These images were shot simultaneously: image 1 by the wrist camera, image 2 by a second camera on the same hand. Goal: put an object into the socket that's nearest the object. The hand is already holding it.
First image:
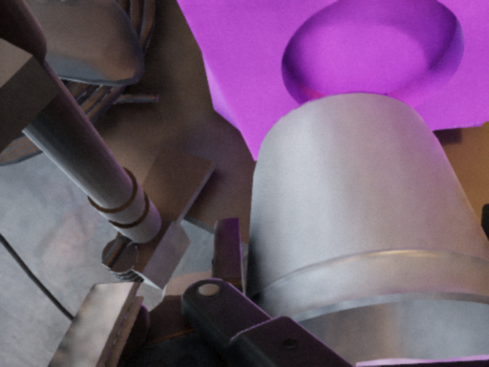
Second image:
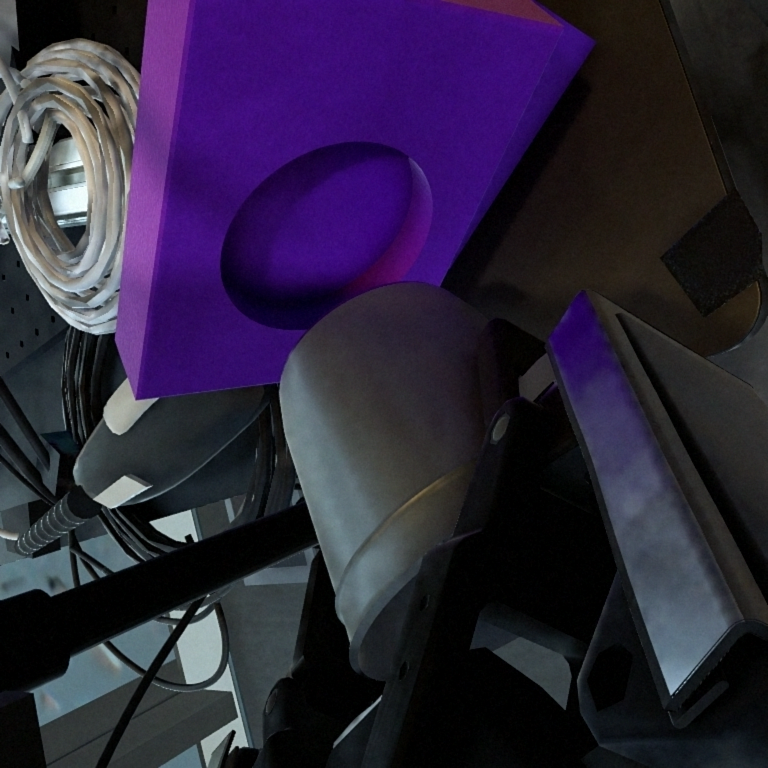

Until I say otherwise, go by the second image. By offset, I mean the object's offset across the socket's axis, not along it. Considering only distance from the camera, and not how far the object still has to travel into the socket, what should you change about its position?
Move it closer to the camera
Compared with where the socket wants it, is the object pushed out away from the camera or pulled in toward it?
Pushed out
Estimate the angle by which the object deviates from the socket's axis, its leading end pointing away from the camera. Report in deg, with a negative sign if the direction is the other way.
4
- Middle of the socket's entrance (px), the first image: [370, 64]
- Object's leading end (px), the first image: [340, 148]
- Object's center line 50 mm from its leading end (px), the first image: [366, 280]
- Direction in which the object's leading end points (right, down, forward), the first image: [-0.05, -0.81, 0.58]
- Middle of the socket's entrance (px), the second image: [331, 245]
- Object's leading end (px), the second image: [374, 361]
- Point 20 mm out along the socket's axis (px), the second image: [361, 291]
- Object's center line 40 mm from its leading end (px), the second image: [443, 471]
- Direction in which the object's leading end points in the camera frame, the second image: [-0.43, -0.68, 0.59]
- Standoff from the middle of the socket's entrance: 33.2 mm
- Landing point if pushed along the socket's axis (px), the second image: [327, 284]
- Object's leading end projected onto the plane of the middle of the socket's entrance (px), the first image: [332, 77]
